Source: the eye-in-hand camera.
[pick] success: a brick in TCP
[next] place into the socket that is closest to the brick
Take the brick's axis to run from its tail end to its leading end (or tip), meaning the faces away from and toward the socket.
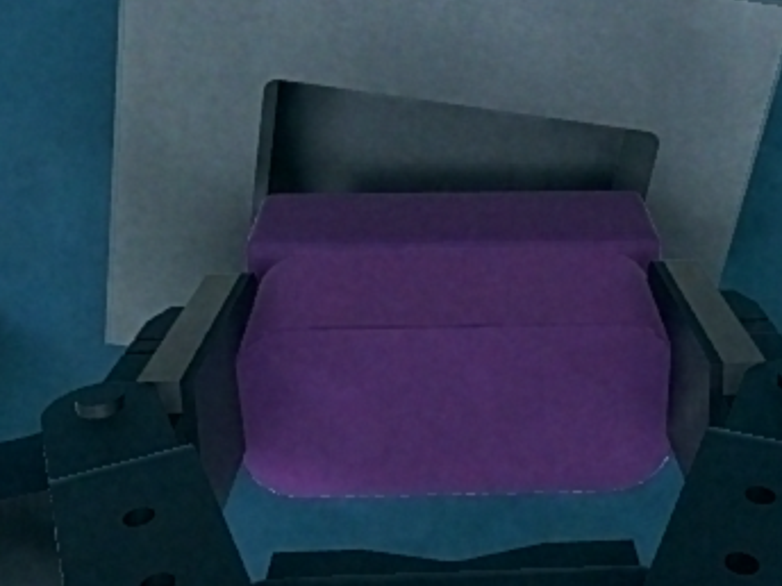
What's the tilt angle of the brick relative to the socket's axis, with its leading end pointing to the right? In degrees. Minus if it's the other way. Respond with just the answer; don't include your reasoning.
1
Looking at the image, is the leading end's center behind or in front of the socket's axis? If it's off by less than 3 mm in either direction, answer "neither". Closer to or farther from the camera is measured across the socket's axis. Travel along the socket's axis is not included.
behind
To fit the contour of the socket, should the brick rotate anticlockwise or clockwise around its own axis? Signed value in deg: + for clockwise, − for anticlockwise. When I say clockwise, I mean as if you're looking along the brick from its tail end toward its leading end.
9
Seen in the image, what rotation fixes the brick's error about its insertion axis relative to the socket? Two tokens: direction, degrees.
clockwise 9
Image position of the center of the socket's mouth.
(451, 199)
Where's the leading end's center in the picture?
(453, 274)
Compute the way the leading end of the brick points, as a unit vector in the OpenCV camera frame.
[-0.04, -0.37, 0.93]
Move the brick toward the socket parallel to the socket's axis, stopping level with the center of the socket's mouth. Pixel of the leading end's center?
(453, 264)
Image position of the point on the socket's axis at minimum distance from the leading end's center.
(452, 207)
